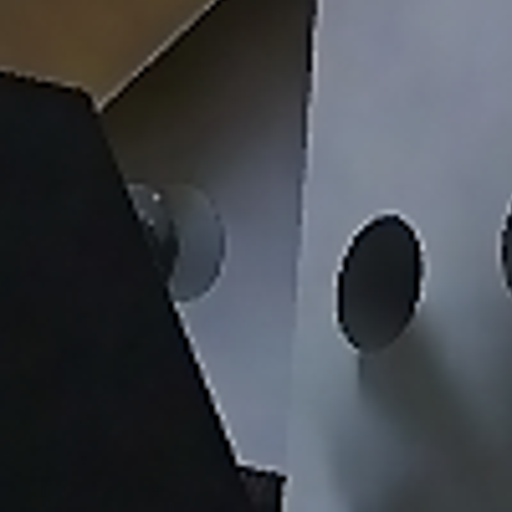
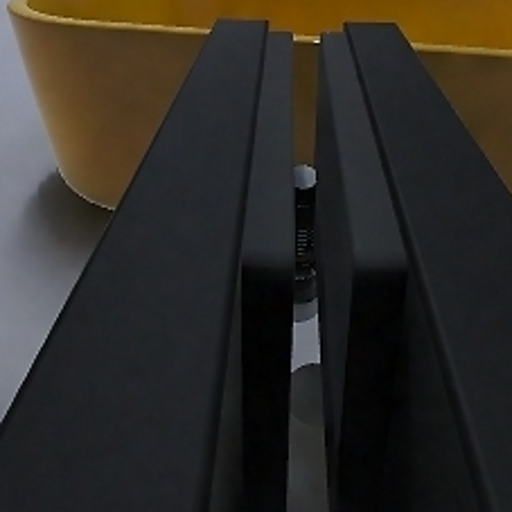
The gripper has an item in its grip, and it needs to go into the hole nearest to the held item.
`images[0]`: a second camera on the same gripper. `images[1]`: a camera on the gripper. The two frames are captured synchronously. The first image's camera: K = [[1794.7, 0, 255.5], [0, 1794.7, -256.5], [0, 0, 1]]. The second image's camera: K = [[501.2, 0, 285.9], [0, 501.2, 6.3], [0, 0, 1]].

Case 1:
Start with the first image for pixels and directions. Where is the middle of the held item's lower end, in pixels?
x=185, y=242
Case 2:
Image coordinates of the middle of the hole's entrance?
x=378, y=283
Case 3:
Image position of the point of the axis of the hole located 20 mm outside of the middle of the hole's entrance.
x=162, y=220
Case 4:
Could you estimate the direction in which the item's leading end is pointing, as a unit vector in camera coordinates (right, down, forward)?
[0.67, 0.17, 0.72]
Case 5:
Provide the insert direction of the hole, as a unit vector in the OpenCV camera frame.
[0.80, 0.37, 0.48]
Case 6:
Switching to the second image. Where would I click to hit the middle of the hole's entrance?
x=317, y=393
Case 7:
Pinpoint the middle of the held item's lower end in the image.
x=297, y=294
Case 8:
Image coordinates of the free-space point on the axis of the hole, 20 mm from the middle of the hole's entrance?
x=320, y=278
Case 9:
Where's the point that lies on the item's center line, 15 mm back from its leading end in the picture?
x=300, y=232
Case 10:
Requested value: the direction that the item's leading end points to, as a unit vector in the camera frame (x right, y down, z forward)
[-0.02, 0.86, 0.51]
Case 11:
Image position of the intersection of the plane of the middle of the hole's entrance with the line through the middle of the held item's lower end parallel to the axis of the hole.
x=295, y=379
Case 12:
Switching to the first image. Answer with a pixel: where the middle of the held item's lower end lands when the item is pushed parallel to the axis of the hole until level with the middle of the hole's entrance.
x=345, y=287
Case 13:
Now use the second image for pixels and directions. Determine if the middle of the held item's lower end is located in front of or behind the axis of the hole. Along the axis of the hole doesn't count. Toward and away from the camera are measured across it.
Behind
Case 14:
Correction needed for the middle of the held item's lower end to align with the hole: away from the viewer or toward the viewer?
Toward
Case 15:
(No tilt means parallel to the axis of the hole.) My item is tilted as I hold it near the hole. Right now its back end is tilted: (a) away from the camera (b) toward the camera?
b
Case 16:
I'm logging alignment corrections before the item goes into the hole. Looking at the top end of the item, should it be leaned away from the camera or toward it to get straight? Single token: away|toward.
away
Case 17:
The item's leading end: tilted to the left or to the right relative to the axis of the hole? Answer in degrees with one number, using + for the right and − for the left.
-1
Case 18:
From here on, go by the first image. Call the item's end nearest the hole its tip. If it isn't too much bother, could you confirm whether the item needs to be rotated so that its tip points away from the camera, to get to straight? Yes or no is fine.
No
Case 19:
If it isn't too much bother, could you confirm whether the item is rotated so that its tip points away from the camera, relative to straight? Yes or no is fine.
Yes
